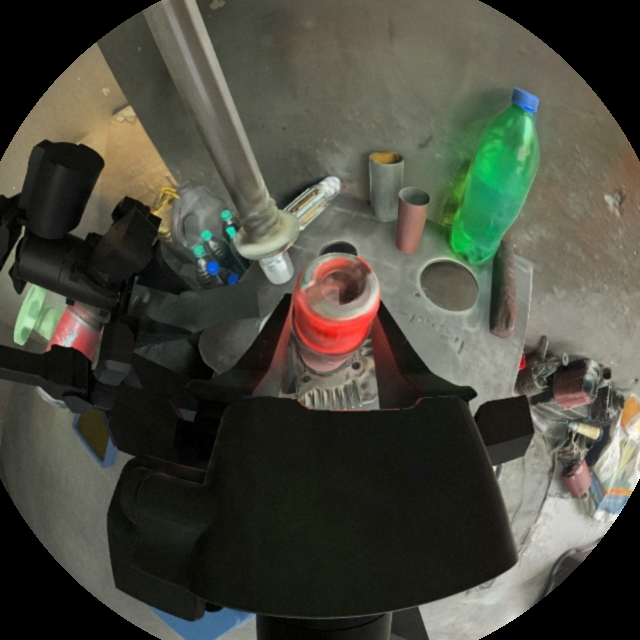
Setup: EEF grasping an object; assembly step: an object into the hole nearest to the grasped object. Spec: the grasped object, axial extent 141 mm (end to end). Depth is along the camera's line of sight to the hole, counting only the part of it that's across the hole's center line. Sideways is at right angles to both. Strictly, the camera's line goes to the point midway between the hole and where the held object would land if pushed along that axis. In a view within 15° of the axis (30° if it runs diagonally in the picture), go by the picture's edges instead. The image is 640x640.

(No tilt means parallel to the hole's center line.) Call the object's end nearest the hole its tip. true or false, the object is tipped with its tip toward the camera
false
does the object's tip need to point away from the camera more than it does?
no
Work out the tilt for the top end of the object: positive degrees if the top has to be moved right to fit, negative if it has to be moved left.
-7°
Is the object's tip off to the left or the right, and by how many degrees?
The left, 7°
